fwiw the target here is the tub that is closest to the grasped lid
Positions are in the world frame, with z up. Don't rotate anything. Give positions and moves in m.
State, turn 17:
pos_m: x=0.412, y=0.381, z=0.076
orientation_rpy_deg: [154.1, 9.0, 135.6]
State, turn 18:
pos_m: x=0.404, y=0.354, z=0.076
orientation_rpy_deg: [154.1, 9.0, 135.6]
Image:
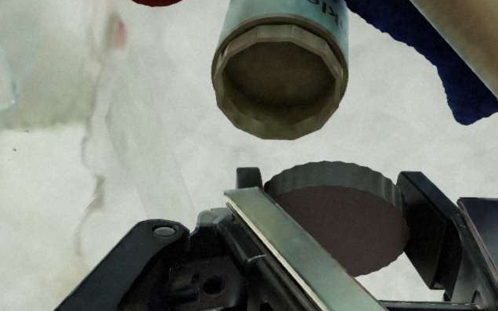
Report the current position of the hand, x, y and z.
x=0.404, y=0.354, z=0.076

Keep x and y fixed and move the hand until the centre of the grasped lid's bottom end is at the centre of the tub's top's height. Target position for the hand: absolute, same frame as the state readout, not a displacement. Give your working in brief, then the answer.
Now at x=0.404, y=0.354, z=0.076
Move by x=0.000, y=0.000, z=-0.030
x: 0.404 + 0.000 = 0.404
y: 0.354 + 0.000 = 0.354
z: 0.076 - 0.030 = 0.046
Answer: x=0.404, y=0.354, z=0.046

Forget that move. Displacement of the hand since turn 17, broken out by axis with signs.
x=-0.008, y=-0.027, z=0.000
